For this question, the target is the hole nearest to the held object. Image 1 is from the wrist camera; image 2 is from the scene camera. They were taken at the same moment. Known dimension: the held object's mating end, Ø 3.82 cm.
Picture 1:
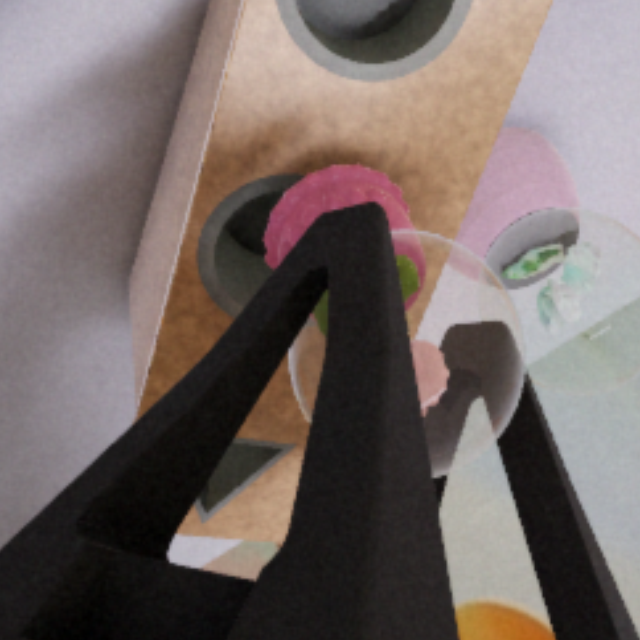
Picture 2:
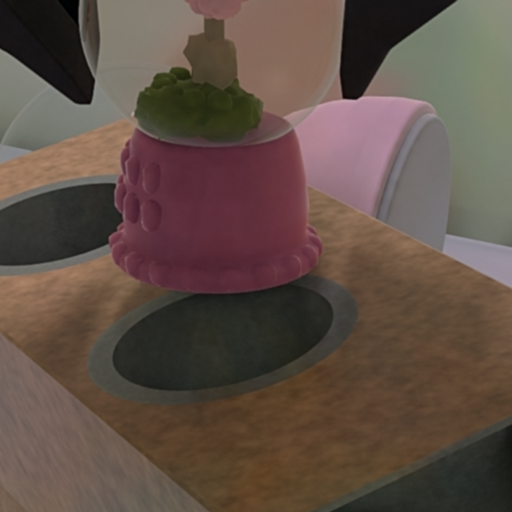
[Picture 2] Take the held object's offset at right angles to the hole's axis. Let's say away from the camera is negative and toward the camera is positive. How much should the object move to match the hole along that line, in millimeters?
+16.3 mm
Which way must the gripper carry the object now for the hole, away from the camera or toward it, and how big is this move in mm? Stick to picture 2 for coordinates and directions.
Toward the camera, 16.3 mm.
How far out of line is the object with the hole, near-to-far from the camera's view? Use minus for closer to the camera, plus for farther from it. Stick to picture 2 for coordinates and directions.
+16.3 mm
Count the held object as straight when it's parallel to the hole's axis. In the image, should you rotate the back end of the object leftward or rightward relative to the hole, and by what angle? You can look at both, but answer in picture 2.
Leftward, 13°
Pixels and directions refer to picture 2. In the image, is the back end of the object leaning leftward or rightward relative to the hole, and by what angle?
Rightward, 13°
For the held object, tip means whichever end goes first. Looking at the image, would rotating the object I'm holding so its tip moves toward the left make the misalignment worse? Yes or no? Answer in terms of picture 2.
Yes
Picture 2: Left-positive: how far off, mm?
-2.0 mm
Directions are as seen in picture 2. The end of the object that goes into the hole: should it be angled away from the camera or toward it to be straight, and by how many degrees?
Away from the camera, 3°
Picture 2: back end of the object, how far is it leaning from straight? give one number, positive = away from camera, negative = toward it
+3°
